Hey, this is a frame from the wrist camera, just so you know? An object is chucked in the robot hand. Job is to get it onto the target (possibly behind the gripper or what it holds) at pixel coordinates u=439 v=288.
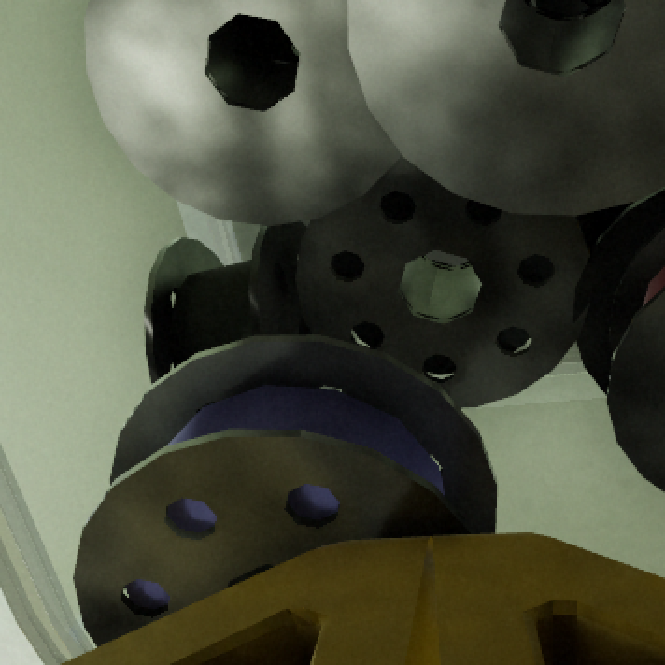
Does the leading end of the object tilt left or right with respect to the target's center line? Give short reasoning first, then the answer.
Leading end at [300, 501]
10 mm back along its center line: [277, 626]
If it were straight, that would be at [261, 626]
The difference has a component of 15.4 px right
At about 20.6 px/mm, that's 15.4 / 20.6 = 0.7 mm
Its rear end leans asin(0.7 / 10) = 4° that way, so its leading end points left
Answer: left

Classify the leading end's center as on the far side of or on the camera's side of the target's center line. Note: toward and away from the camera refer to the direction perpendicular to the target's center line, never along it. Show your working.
Leading end at [300, 501], target at [439, 288]
Gap along the axis ≈ 29.7 mm
Pushed straight on, it lands at [380, 246]
Its miss has a component of 26.9 px towards the camera
Scale that way ≈ 12.62 px/mm
Offset = 26.9 / 12.62 = 2.1 mm
Answer: camera's side
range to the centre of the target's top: 9.8 cm
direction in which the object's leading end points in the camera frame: [0.18, -0.63, 0.76]
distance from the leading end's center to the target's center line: 5.3 mm
